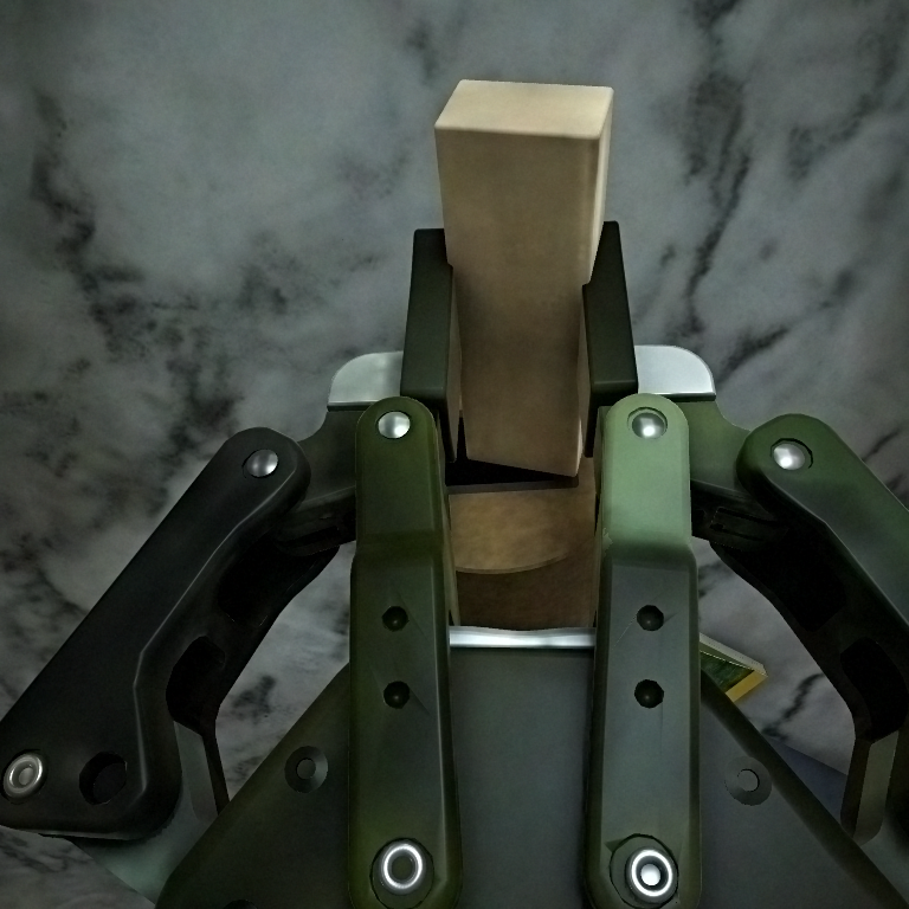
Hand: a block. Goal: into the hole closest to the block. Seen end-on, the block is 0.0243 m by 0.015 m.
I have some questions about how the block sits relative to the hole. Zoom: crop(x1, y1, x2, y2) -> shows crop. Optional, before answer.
crop(260, 110, 820, 670)
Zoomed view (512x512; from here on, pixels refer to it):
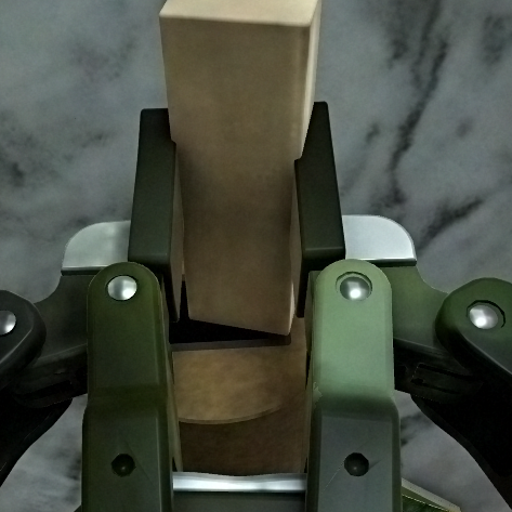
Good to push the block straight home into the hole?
No. Twist the block 16 degrees anticlockwise, as seen from its back end. Move the block 7.9 mm to the left. Then guide it straight in.
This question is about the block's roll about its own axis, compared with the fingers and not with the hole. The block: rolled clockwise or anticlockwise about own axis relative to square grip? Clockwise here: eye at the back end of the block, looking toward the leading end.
clockwise
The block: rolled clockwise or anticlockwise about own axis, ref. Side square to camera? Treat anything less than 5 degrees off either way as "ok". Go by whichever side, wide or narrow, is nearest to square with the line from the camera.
clockwise
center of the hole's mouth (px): (212, 309)
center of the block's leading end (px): (244, 305)
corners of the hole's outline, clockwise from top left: (153, 282), (268, 275), (276, 338), (152, 344)
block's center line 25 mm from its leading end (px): (243, 229)
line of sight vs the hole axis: 41 degrees
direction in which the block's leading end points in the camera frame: [0.08, 0.64, 0.76]
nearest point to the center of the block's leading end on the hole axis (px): (211, 301)
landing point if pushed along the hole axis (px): (244, 313)
